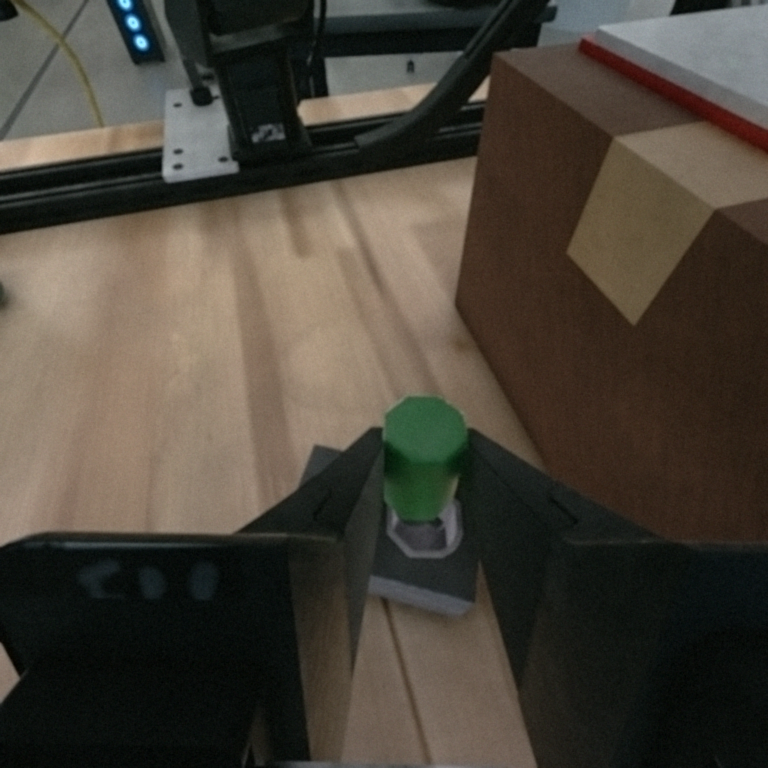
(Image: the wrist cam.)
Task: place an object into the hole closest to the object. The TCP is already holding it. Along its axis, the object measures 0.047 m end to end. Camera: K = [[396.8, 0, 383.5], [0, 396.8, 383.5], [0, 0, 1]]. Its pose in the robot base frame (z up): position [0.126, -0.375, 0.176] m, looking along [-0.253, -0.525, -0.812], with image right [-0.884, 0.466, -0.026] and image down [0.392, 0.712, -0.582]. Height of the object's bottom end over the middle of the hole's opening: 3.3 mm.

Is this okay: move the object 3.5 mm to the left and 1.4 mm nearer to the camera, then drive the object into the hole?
No. That move goes the wrong way. Tilt the object's tail end 6 deg nearer to the camera, pivoting on its lower end. Move the object 3.5 mm to the right and 1.4 mm nearer to the camera. Then guide it straight in.
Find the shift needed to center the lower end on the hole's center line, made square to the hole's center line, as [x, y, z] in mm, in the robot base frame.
[-1.8, 3.3, 0.0]
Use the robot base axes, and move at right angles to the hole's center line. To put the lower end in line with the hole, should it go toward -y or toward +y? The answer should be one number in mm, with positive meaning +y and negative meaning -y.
3.3
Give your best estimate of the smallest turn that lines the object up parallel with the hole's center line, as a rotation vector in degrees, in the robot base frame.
[-5, 4, 0]
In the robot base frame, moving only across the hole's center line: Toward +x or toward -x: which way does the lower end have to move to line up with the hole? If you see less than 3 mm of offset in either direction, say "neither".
neither
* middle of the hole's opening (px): (424, 517)
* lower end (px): (414, 508)
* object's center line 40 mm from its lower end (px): (423, 441)
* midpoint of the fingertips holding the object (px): (420, 445)
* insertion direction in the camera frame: [0.03, 0.58, 0.81]
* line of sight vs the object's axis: 24 deg
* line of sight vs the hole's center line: 17 deg
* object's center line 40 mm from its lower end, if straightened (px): (420, 455)
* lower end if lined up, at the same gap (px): (424, 514)
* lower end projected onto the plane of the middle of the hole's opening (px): (414, 511)
